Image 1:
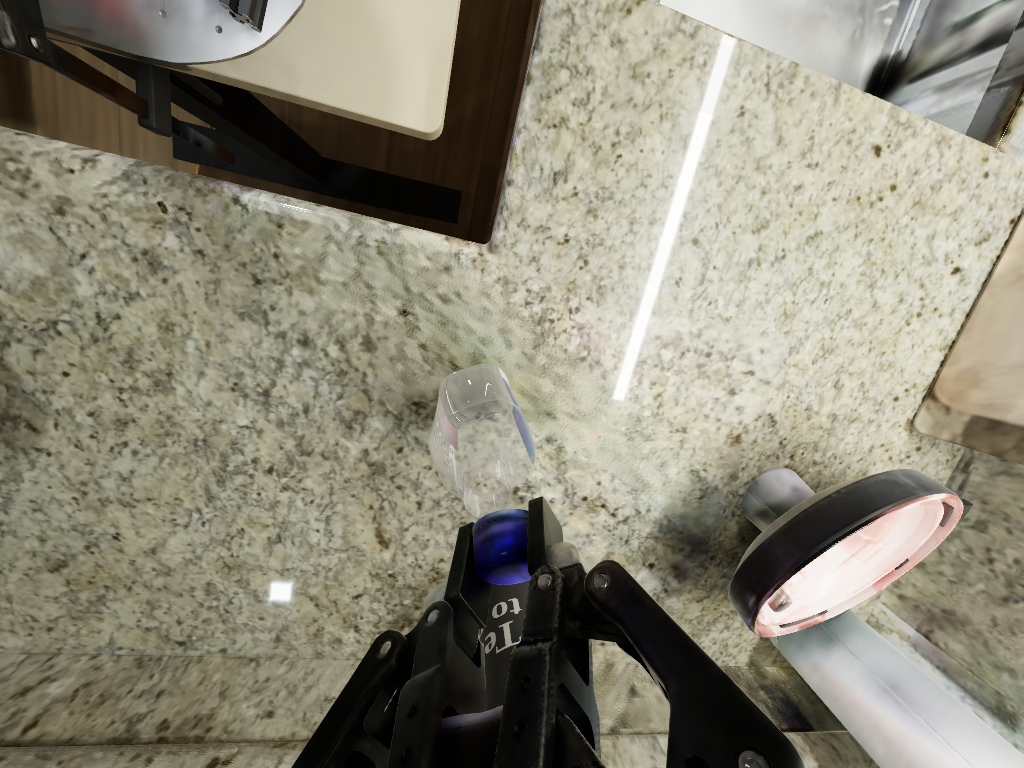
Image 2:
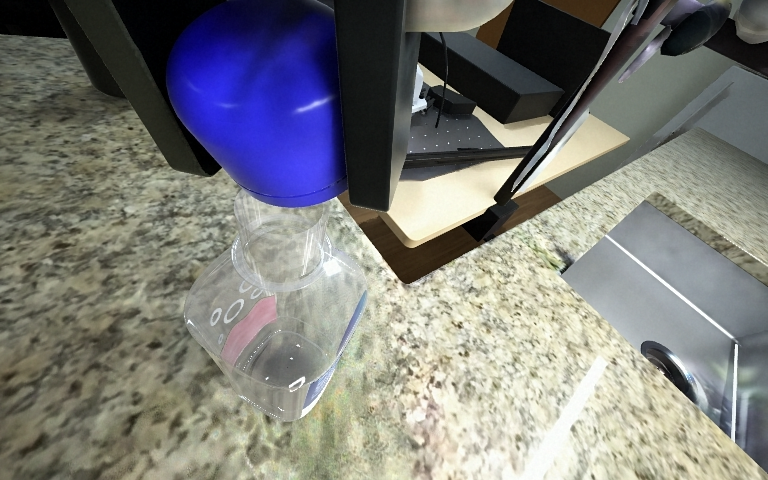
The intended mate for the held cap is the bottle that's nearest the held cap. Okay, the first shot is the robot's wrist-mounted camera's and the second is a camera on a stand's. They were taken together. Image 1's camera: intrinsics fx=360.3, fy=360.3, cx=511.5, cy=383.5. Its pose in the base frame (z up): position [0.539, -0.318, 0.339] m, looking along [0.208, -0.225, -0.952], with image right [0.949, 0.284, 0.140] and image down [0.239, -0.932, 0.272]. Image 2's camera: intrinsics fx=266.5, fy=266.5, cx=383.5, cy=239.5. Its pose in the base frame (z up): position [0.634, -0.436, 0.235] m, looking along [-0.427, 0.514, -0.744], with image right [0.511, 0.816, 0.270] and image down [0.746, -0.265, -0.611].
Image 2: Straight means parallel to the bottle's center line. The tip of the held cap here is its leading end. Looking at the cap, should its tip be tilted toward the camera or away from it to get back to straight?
toward

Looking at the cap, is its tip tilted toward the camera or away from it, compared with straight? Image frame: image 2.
away

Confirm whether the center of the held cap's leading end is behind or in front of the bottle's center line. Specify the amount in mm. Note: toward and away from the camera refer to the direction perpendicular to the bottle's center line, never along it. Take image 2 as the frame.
5.0 mm in front

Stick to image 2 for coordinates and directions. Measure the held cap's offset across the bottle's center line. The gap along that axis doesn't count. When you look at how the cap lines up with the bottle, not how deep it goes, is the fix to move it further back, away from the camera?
Yes

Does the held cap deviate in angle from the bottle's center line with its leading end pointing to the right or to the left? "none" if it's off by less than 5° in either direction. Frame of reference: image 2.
Right

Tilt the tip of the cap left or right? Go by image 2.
Left
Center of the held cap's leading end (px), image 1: (506, 526)
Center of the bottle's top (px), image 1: (488, 497)
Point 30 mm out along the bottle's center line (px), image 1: (493, 537)
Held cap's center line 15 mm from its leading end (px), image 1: (510, 560)
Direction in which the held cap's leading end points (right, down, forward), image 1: [-0.12, -0.66, 0.74]
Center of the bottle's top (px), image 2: (284, 205)
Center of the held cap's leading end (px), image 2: (302, 143)
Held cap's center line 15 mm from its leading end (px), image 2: (272, 78)
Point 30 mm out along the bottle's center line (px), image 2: (283, 98)
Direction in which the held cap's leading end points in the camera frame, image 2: [0.03, 0.35, 0.94]
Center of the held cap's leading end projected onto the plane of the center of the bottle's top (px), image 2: (299, 218)
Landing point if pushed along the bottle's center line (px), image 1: (500, 496)
